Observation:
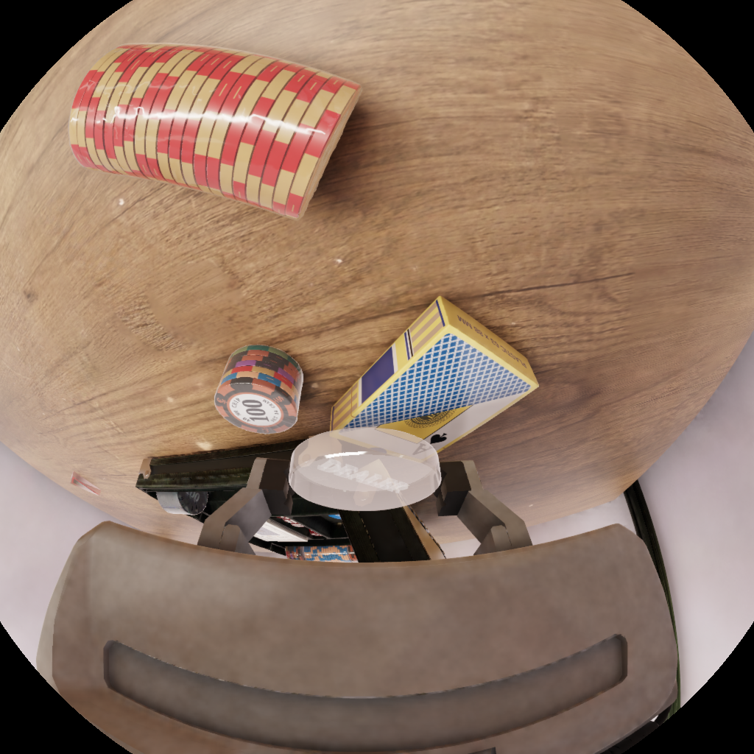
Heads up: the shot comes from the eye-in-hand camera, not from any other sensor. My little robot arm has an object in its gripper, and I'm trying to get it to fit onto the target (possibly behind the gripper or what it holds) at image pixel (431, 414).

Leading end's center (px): (364, 465)
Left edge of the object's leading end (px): (295, 468)
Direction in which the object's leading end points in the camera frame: [-0.03, -0.74, 0.67]
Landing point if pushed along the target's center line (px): (364, 408)
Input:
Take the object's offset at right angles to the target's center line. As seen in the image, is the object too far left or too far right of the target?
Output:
Too far left
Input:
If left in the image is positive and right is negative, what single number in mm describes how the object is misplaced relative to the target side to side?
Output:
+31.9 mm
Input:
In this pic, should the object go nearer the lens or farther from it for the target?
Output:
Farther
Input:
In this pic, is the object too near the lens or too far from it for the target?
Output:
Too near
